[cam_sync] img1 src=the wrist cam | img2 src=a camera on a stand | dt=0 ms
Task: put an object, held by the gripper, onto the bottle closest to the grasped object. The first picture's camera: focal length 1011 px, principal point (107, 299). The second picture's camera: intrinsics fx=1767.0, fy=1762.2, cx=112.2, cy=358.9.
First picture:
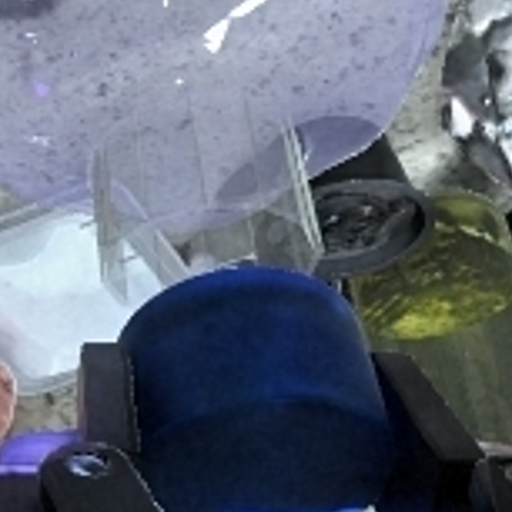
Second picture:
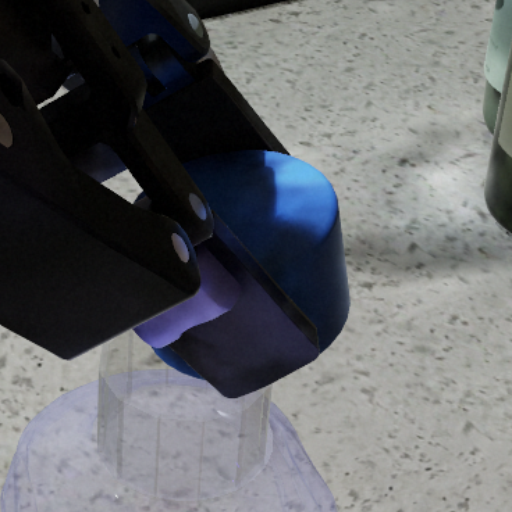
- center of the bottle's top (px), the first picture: (210, 267)
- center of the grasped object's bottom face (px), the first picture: (235, 348)
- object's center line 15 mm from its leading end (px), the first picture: (248, 421)
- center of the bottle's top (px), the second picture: (186, 362)
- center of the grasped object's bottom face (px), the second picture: (247, 315)
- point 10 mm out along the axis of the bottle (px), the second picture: (188, 324)
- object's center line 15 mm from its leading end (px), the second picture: (237, 258)
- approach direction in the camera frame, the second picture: [-0.02, 0.76, 0.65]
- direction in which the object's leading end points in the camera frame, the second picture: [0.18, 0.73, 0.66]
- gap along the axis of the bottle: 0.0090 m
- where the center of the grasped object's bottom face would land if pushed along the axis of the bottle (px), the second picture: (244, 349)
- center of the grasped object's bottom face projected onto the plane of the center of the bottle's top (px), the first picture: (228, 303)
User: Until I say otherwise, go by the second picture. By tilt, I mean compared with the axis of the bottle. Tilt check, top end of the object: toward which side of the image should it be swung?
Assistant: Right
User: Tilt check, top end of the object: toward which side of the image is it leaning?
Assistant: Left
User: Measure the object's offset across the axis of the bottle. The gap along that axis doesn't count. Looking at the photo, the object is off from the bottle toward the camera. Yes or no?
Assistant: No
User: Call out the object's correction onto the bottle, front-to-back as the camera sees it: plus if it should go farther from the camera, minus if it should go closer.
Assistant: -5.7 mm
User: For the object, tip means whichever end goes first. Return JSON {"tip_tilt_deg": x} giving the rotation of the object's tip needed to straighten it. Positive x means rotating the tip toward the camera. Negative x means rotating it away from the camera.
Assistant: {"tip_tilt_deg": 3.3}
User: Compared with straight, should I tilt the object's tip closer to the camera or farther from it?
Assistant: Closer to the camera.
